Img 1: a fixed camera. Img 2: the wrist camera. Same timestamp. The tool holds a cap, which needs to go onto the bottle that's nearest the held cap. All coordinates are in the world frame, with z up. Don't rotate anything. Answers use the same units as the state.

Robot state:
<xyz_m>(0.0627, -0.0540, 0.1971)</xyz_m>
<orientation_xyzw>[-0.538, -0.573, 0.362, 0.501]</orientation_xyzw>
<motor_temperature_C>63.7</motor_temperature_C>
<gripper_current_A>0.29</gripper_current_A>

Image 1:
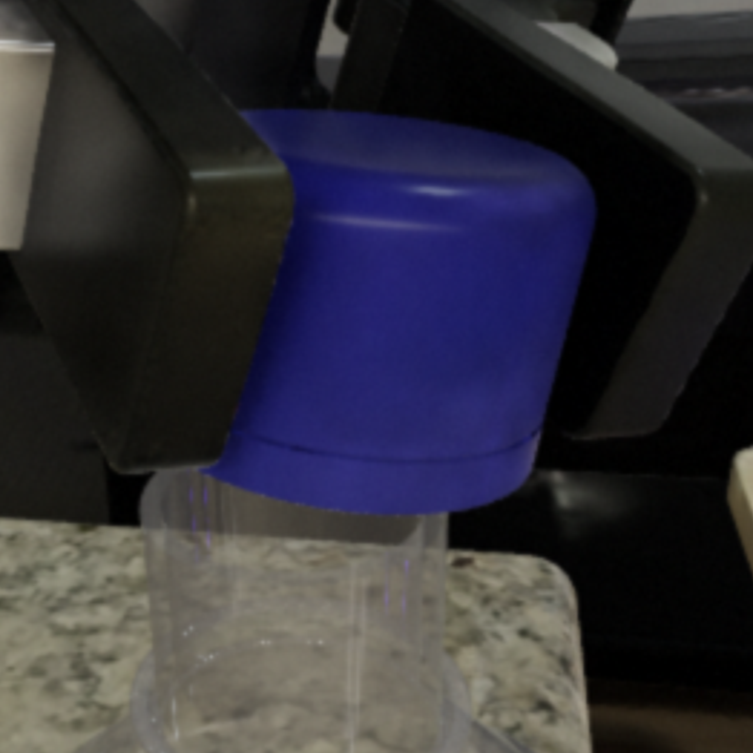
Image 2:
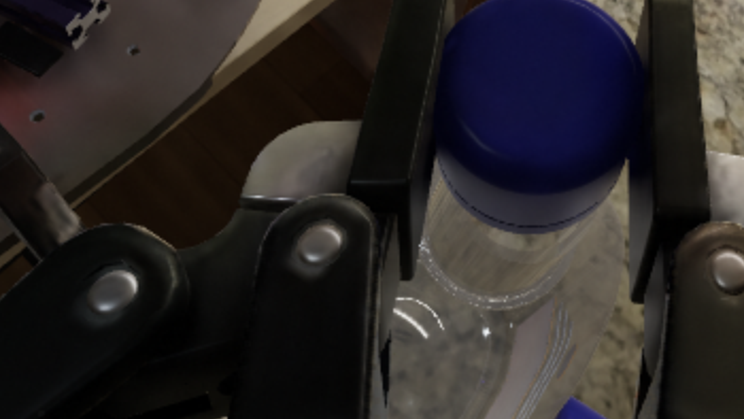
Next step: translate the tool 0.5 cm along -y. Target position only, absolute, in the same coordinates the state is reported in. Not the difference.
(0.0627, -0.0590, 0.1971)
